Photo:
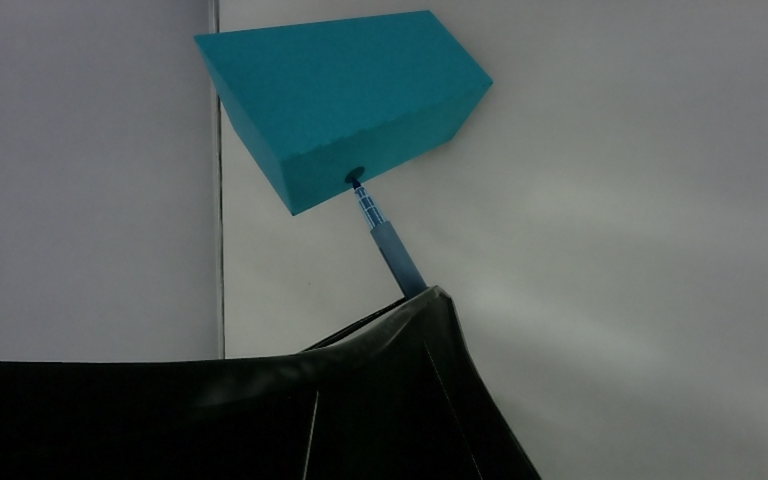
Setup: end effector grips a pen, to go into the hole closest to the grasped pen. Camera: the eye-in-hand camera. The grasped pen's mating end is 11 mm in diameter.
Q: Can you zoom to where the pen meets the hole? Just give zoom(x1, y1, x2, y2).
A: zoom(330, 150, 430, 250)
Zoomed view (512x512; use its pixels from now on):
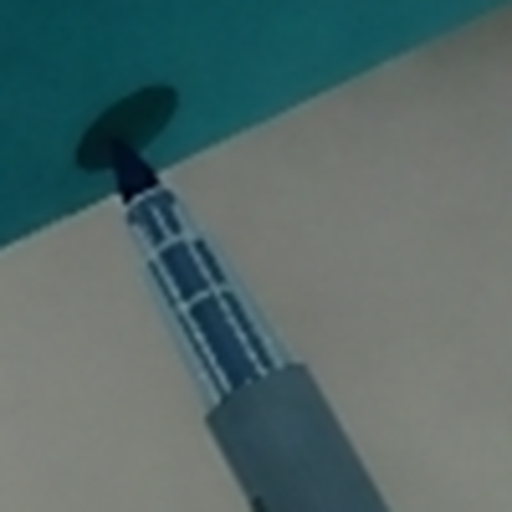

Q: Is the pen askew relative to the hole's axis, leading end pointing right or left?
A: right

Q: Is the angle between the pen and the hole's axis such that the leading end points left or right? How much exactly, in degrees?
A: right, 7°

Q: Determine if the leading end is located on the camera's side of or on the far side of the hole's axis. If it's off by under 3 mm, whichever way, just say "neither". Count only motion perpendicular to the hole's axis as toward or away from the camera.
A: neither
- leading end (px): (116, 146)
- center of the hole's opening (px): (127, 129)
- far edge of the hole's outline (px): (142, 150)
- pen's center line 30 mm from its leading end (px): (271, 421)
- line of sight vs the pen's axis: 67°

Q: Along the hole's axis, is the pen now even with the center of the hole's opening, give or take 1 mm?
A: yes
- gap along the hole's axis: 0.0004 m
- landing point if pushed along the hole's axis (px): (114, 143)
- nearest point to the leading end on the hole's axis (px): (129, 132)
